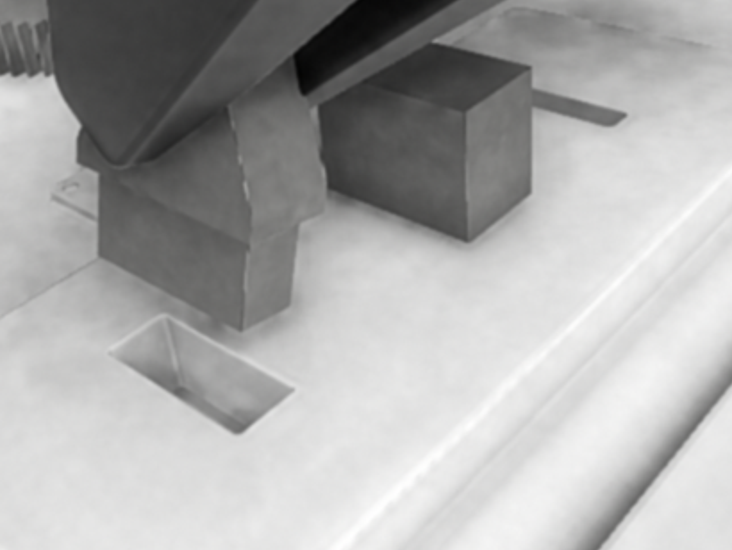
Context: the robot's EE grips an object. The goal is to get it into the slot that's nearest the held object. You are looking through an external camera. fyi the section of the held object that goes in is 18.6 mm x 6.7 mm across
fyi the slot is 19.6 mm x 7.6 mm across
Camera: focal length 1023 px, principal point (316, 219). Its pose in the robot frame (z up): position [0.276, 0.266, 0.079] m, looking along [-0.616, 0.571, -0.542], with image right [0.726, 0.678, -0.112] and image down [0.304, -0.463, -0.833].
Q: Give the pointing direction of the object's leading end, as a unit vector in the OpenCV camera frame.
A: [-0.11, 0.90, 0.42]

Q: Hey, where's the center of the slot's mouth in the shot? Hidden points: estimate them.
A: (197, 368)

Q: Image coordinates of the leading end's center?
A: (191, 280)

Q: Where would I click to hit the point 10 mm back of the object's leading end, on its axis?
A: (197, 181)

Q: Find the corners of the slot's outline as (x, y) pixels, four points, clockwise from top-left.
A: (105, 351), (163, 312), (296, 387), (237, 435)

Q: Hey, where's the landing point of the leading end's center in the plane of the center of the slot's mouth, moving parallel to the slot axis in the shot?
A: (208, 358)

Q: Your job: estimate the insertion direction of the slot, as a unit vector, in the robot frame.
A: [0.00, 0.00, -1.00]

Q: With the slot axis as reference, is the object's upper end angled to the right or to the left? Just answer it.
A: right

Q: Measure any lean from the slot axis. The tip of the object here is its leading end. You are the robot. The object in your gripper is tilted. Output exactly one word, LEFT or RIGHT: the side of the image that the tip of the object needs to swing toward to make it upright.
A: RIGHT

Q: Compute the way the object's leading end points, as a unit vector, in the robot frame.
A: [-0.06, -0.25, -0.97]

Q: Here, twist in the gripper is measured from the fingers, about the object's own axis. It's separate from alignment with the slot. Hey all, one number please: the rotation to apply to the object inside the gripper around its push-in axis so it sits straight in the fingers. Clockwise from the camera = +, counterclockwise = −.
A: 6°

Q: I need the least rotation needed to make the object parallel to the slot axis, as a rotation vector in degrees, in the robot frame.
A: [14, -4, 0]

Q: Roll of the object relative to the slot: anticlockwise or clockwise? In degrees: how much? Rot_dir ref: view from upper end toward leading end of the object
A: 5° anticlockwise

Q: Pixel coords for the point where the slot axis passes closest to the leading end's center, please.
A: (179, 289)

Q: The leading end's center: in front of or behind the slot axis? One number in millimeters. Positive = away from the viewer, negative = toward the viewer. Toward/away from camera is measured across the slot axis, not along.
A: 1.1

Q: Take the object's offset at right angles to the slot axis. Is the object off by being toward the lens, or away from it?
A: Away from the lens, 1.1 mm.

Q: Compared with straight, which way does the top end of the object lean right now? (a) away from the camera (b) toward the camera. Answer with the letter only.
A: a

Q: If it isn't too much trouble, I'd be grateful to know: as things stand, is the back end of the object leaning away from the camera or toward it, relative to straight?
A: Away

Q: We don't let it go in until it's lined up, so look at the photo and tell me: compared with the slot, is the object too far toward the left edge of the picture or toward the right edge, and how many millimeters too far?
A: Toward the right edge, 1.3 mm

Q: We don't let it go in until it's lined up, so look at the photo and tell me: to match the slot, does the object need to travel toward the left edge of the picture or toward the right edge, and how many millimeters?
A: Toward the left edge, 1.3 mm
